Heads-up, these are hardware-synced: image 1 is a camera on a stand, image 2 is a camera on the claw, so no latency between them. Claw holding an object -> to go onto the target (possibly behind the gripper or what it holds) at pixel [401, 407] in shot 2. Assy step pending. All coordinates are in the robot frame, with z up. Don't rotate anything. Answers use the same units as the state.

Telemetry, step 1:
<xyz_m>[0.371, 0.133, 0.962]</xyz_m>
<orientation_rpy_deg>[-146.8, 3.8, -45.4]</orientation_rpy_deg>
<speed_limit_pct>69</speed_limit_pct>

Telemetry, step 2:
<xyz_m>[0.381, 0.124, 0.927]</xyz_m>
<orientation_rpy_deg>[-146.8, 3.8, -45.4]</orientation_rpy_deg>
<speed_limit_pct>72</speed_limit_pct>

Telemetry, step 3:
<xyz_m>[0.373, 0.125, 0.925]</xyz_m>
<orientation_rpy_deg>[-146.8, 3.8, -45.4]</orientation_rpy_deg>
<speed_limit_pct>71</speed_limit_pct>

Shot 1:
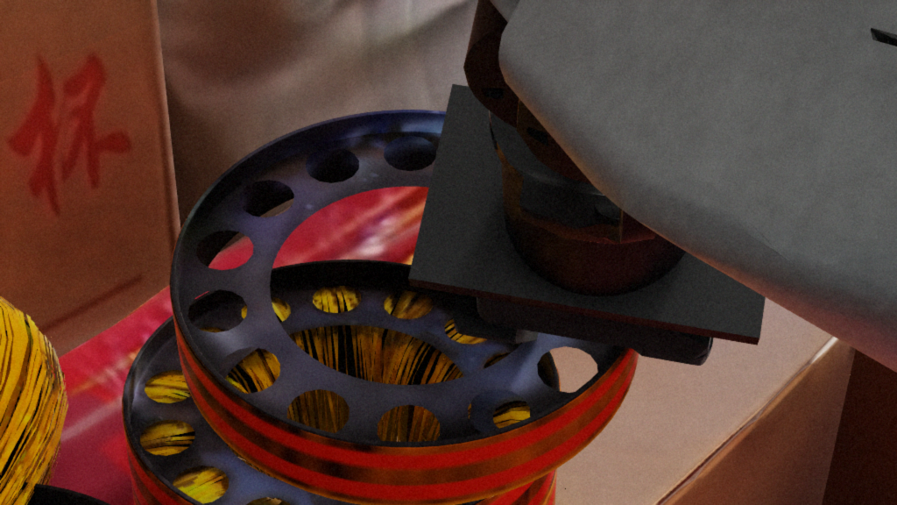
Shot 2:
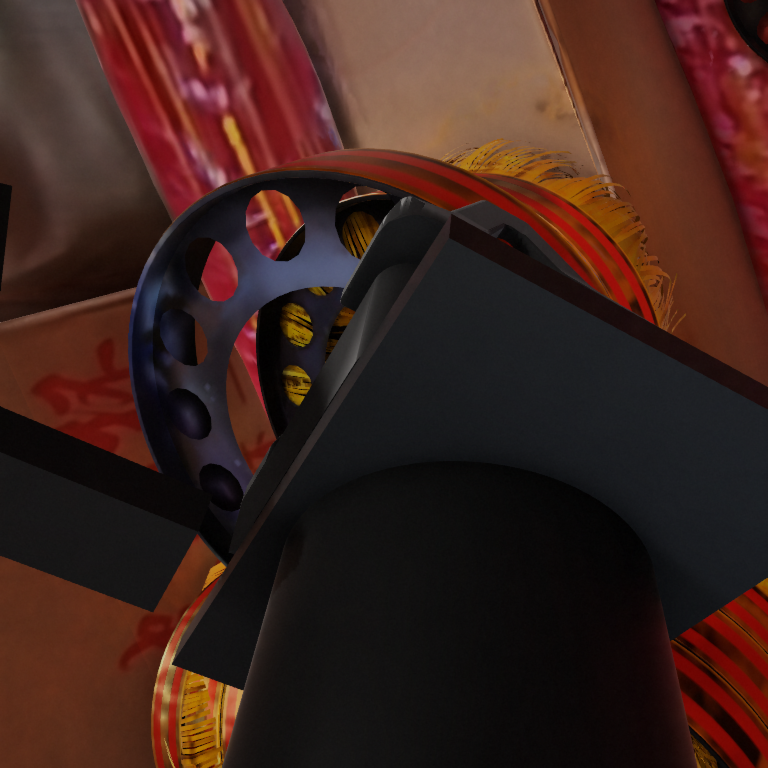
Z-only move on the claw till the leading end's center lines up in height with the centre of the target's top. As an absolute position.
[0.373, 0.125, 0.889]

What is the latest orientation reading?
[-146.8, 3.8, -45.4]

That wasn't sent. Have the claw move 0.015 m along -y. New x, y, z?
[0.373, 0.110, 0.925]
